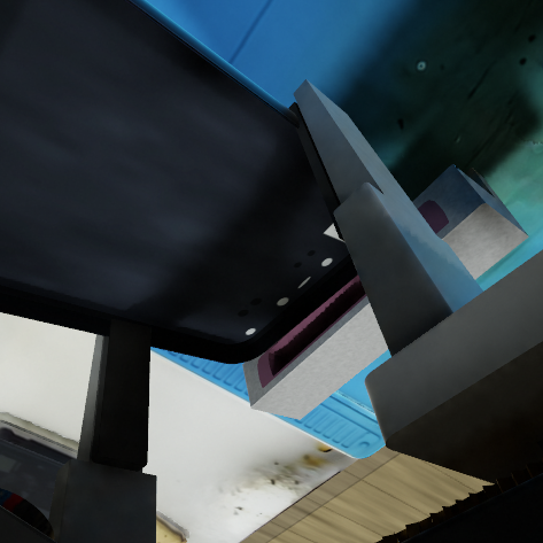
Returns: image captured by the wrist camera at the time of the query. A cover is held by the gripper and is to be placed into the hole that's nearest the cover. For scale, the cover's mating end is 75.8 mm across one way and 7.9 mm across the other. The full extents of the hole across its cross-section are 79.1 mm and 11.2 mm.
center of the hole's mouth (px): (338, 301)
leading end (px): (322, 293)
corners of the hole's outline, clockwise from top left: (266, 353), (416, 212), (431, 235), (272, 377)
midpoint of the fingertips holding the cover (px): (208, 229)
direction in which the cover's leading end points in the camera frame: [0.69, 0.30, 0.66]
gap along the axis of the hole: 18.9 mm
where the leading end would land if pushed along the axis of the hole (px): (363, 311)
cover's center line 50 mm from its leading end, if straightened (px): (180, 231)

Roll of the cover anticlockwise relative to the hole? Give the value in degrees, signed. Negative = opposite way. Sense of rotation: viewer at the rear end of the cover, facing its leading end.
-1

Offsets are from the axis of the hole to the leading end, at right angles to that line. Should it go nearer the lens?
No

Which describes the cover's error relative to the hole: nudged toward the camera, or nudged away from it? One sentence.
It's nudged toward the camera.

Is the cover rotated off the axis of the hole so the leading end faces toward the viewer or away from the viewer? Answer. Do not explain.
away
